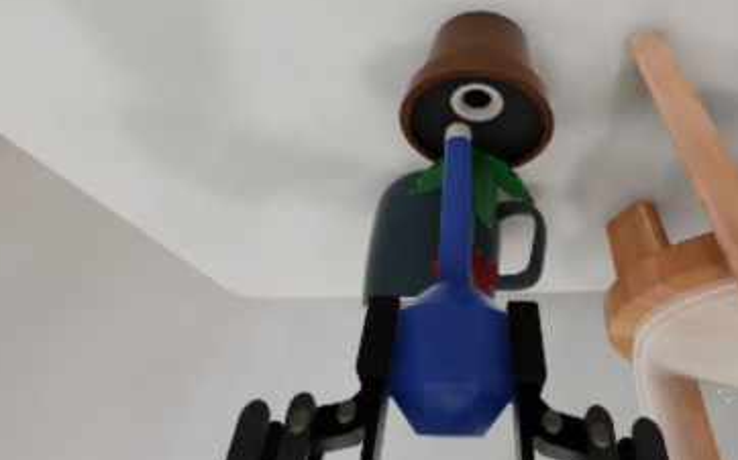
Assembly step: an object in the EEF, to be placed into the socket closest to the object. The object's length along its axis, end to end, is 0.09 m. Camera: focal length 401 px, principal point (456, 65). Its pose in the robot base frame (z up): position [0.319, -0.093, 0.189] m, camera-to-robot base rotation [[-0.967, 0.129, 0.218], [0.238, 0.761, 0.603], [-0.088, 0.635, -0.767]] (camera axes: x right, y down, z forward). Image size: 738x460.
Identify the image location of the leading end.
(458, 129)

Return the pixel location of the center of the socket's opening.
(476, 103)

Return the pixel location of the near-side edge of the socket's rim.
(478, 90)

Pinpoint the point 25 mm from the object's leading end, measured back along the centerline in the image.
(457, 186)

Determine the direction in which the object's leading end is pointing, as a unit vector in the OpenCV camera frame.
[0.03, -0.70, 0.71]

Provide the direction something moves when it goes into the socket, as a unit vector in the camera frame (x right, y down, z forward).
[0.09, -0.64, 0.77]

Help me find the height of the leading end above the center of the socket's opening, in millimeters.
15

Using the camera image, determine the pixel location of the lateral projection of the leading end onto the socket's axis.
(475, 129)

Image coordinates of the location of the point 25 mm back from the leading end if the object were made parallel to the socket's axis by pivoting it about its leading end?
(452, 183)

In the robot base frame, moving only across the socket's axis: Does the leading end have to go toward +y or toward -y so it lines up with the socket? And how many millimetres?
1 mm +y

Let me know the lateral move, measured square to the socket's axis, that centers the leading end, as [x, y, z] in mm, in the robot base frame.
[-6.4, 1.0, 0.0]

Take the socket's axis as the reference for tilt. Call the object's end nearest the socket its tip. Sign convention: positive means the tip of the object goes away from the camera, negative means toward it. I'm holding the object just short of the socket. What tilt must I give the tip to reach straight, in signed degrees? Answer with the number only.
5

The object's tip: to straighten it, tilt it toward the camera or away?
Away, by 5°.

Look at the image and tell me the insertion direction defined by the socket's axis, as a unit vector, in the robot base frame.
[0.00, 0.00, -1.00]

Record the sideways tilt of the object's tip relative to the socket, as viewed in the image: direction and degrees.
Left, 4°

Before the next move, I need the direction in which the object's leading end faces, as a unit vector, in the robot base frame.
[0.04, -0.10, -0.99]

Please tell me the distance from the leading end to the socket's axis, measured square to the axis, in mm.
6
